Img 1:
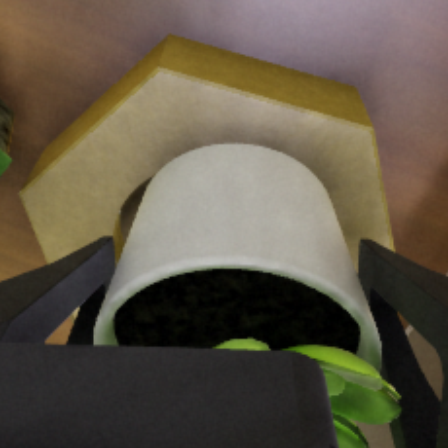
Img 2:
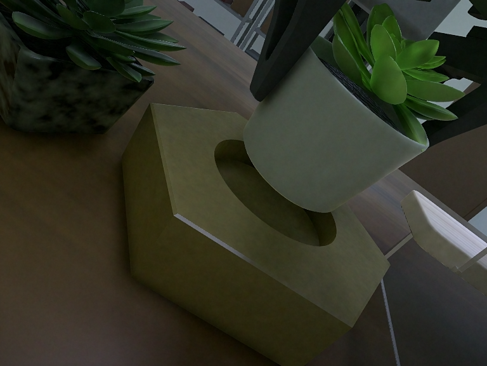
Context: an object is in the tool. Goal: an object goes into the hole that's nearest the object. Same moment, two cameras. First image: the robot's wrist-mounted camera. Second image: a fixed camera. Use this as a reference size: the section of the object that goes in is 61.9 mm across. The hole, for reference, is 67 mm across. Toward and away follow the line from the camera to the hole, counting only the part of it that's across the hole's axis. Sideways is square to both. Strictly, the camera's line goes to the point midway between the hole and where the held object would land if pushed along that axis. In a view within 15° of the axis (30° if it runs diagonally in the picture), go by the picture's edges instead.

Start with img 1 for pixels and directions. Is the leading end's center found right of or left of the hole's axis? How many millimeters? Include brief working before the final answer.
Leading end at (235, 216), hole at (211, 249)
Gap along the axis ≈ 5.3 mm
Pushed straight in, it lands at (235, 206)
Its miss has a component of 22.1 px right
Scale that way ≈ 3.05 px/mm
Offset = 22.1 / 3.05 = 7.2 mm
Final answer: 7.2 mm right
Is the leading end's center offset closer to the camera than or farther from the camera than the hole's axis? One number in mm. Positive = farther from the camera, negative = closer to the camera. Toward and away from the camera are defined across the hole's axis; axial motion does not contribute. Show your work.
Img 1: leading end at (235, 216), hole at (211, 249)
Img 2: leading end at (290, 165), hole at (277, 187)
Let g be the gap along the axis, d the offset away from img 1's camera, and s the offset to the right in img 1
s ≈ 7.2 mm
In img 1 it looks -10.6 mm out along the axis: 0.62 g + 0.78 d - 0.02 s = -10.6
In img 2 it looks 12.3 mm out along the axis: 0.92 g - 0.34 d + 0.19 s = 12.3
Solving: g = 5.4 mm, d = -17.7 mm
Final answer: -17.7
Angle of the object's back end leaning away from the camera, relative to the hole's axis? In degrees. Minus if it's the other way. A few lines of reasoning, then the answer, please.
Leading end at (235, 216)
30 mm back along its center line: (234, 293)
If it were straight, that would be at (234, 282)
The difference has a component of 11.5 px farther from the camera
At about 2.92 px/mm, that's 11.5 / 2.92 = 3.9 mm
Its back end leans asin(3.9 / 30) = 7° that way, so its leading end points closer to the camera
Final answer: +7
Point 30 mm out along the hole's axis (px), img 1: (207, 316)
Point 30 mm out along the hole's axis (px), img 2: (320, 136)
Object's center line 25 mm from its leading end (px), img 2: (325, 130)
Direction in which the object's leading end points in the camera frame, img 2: [-0.56, 0.63, 0.54]
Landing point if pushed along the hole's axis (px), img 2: (284, 173)
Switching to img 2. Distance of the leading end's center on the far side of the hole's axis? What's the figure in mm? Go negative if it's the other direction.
+18.9
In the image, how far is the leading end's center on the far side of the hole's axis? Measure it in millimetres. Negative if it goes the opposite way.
+18.9
